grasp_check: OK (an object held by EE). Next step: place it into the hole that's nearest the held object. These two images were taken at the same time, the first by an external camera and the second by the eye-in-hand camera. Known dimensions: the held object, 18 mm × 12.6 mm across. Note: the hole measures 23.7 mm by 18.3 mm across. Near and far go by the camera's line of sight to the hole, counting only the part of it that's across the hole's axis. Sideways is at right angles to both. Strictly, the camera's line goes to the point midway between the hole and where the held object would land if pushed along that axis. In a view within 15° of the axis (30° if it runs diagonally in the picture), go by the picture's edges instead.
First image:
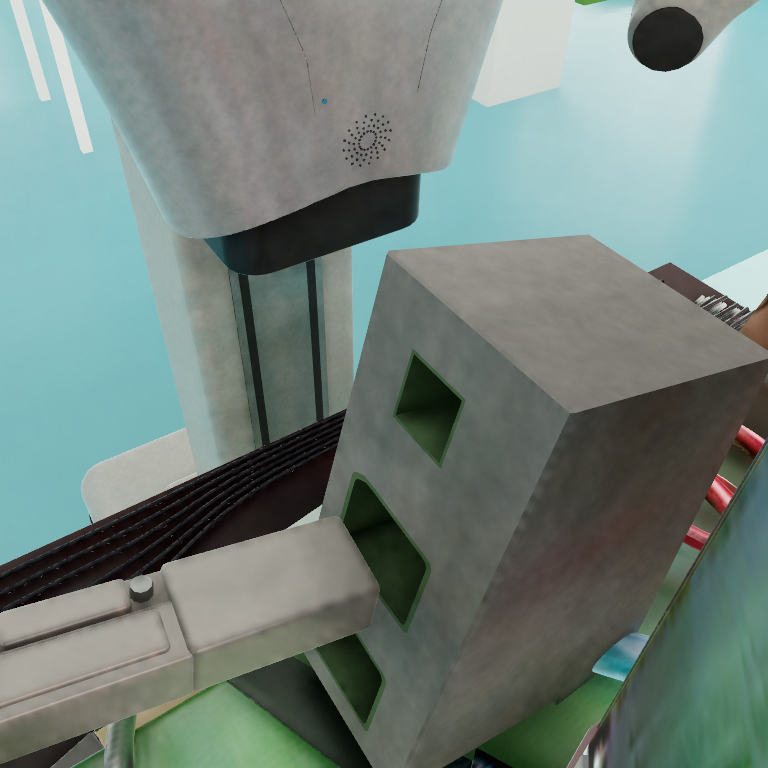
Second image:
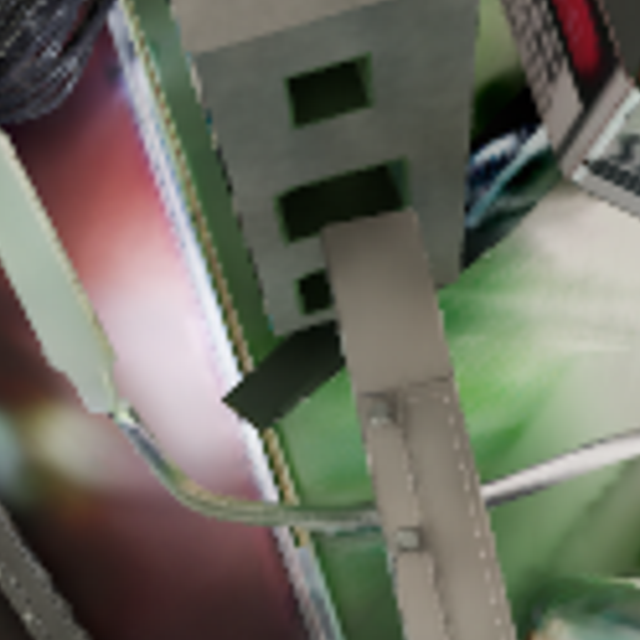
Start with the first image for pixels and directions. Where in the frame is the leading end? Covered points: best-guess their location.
(356, 569)
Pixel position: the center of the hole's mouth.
(380, 548)
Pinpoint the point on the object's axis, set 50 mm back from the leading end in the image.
(60, 664)
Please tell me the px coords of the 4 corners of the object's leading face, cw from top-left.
(339, 511), (384, 588), (373, 629), (331, 553)
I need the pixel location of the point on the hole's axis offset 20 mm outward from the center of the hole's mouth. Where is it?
(286, 581)
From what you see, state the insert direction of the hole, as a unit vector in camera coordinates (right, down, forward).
[0.81, -0.17, 0.57]
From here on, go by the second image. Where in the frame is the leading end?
(367, 228)
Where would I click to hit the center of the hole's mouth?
(343, 200)
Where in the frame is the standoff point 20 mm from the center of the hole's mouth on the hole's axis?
(375, 293)
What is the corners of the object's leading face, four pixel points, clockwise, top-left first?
(318, 224), (416, 205), (414, 232), (321, 251)
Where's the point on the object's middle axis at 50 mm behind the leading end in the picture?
(425, 487)
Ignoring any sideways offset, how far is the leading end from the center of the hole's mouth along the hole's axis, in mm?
7.1 mm
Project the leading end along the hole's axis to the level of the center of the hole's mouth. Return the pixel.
(356, 196)
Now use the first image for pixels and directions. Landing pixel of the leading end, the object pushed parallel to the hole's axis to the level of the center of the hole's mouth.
(387, 557)
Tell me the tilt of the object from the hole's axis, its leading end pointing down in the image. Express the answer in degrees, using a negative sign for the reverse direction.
2
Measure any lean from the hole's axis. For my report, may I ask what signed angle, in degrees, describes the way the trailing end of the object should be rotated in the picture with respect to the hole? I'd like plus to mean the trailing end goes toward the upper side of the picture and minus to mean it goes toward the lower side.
-2°
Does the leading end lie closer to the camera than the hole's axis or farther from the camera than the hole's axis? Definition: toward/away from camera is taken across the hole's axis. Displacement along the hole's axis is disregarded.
Closer
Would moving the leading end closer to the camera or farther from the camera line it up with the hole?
Farther
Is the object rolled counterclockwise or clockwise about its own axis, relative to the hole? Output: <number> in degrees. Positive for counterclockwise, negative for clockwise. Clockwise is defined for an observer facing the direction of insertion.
-1
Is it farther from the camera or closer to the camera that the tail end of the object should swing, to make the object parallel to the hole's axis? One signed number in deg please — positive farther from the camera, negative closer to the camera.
-7
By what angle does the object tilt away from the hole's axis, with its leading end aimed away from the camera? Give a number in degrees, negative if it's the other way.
-7
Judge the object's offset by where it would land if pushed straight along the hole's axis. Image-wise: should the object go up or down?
Up
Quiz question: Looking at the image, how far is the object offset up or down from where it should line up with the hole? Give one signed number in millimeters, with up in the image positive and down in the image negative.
-2.1 mm
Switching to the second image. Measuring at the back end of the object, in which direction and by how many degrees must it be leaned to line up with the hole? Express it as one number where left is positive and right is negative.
-6°
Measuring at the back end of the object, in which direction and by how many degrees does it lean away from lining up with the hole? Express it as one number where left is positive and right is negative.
+6°
